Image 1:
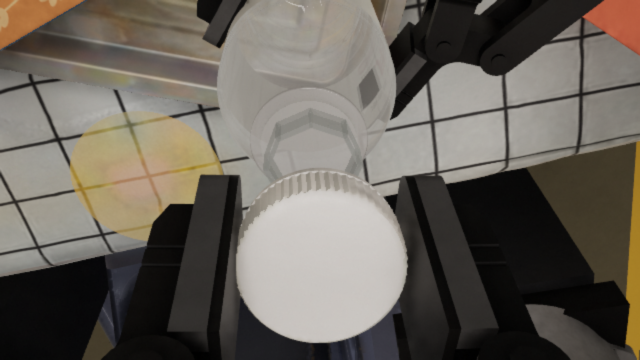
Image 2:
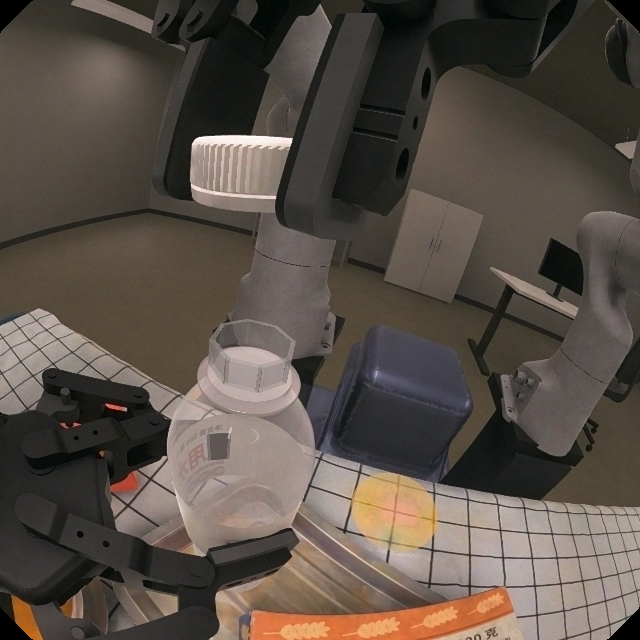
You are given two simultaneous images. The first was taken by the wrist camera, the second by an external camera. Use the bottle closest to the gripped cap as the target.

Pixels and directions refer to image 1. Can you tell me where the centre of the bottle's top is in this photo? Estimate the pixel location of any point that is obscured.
(313, 167)
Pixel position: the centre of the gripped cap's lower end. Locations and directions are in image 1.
(318, 241)
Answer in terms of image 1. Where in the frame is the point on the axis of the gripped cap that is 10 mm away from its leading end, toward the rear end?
(321, 266)
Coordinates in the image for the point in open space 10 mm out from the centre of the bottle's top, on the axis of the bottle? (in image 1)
(314, 188)
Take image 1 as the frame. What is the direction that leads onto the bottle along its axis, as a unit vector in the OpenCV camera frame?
[-0.03, -0.51, 0.86]
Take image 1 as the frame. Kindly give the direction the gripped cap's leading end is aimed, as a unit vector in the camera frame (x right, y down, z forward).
[-0.05, -0.35, 0.94]
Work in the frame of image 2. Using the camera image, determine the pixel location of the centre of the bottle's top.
(253, 340)
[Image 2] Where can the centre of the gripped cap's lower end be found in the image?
(261, 194)
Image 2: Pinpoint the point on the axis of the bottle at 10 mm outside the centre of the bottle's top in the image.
(258, 308)
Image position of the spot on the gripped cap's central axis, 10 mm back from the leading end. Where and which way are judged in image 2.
(265, 147)
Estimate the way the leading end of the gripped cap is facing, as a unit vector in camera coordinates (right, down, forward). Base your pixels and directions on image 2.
[-0.14, 0.80, 0.58]
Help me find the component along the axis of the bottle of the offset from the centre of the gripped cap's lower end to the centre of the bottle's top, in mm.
39.1
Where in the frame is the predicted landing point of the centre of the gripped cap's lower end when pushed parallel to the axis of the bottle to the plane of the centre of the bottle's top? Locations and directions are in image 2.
(237, 349)
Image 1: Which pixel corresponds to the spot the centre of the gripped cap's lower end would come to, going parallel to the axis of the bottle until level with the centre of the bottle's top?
(313, 143)
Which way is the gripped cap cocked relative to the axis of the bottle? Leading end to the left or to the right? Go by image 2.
Right
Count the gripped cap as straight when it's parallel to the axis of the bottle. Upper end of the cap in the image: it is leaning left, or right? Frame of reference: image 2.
left
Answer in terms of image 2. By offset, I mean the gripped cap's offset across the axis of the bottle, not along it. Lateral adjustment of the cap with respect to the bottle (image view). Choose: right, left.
Right
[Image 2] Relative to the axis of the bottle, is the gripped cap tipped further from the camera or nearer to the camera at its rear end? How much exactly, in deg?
8° nearer
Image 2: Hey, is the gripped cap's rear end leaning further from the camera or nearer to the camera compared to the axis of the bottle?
Nearer
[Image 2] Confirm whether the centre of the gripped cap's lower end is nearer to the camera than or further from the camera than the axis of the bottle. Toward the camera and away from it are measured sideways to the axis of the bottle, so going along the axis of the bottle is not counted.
Nearer
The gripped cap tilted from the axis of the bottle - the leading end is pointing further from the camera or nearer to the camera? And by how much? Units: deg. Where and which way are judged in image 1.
11° further
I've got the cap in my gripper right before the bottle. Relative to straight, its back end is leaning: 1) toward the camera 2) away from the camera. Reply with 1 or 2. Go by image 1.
1
